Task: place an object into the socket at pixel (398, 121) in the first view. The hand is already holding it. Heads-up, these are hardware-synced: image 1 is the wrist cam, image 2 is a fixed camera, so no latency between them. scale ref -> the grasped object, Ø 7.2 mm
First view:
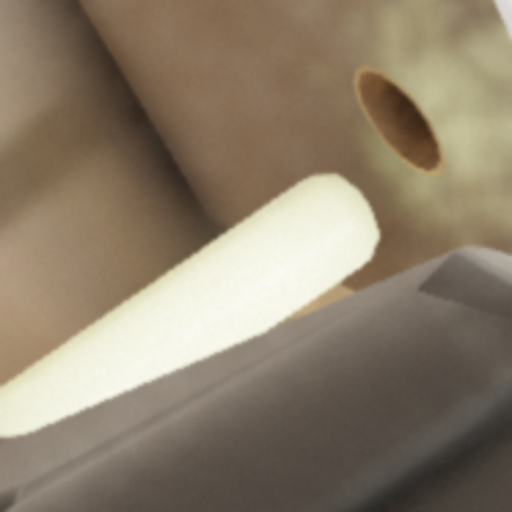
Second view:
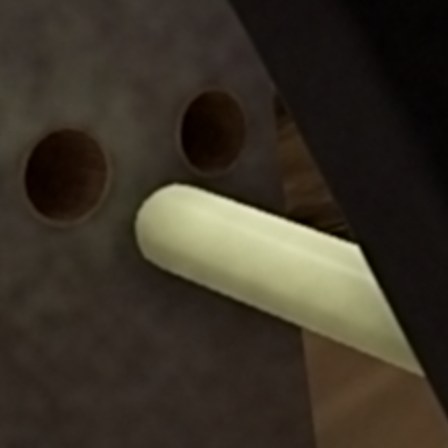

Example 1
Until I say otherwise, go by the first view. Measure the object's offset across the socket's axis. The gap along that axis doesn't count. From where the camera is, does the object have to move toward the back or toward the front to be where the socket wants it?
front

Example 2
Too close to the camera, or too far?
Too far.

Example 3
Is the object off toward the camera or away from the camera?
away from the camera

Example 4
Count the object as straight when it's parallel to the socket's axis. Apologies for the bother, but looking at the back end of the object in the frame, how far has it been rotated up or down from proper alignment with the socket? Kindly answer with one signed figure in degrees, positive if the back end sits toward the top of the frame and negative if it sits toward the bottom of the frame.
+4°

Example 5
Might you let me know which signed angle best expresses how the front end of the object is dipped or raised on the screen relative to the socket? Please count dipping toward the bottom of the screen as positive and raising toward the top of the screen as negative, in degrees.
+4°

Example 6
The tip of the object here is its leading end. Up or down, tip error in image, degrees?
Down 4°

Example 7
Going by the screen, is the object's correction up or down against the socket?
The correction is up on the screen.

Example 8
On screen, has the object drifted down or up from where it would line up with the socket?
Down

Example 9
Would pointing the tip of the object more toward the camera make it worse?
Yes

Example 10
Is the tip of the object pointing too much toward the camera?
Yes
